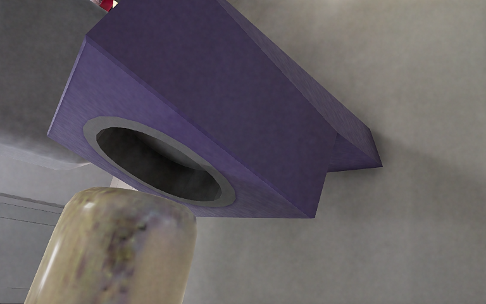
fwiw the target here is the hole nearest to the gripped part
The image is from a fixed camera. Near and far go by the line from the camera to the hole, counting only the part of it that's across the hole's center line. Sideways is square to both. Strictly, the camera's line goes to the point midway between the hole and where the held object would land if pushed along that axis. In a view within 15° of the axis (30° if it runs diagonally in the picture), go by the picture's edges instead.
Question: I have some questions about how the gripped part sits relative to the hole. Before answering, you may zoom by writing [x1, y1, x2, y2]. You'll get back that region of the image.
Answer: [30, 24, 310, 304]
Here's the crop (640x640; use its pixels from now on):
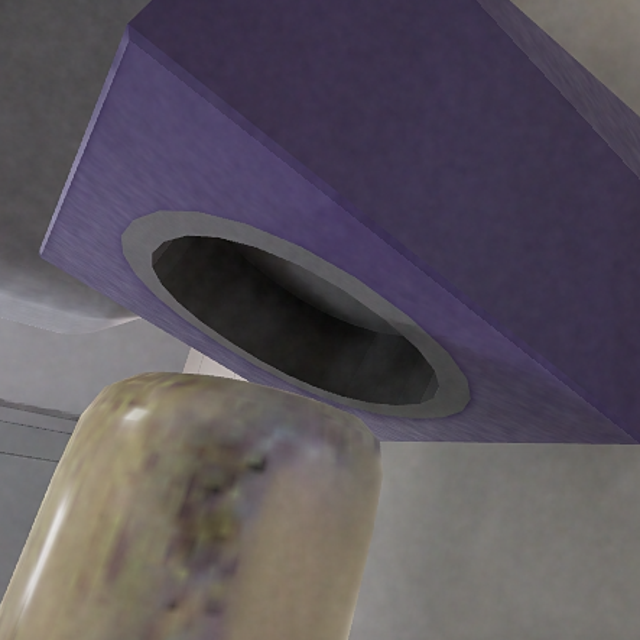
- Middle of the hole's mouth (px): (294, 333)
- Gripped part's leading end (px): (255, 393)
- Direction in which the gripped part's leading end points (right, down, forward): [0.18, -0.93, 0.33]
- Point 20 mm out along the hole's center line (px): (223, 450)
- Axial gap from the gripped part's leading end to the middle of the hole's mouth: 10.4 mm
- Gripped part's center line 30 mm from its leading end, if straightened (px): (133, 595)
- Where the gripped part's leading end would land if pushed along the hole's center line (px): (289, 336)

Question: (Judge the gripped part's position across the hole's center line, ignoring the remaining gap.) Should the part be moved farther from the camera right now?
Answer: No

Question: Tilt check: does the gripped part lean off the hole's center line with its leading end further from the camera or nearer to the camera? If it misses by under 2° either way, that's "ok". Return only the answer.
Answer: Nearer

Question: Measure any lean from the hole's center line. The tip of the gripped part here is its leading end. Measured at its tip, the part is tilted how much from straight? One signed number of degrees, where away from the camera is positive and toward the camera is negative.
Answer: -5°

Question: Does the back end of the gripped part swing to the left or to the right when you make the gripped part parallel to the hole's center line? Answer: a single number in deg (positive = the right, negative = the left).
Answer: -14

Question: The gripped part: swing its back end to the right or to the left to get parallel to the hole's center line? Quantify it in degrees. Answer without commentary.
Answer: Left, 14°
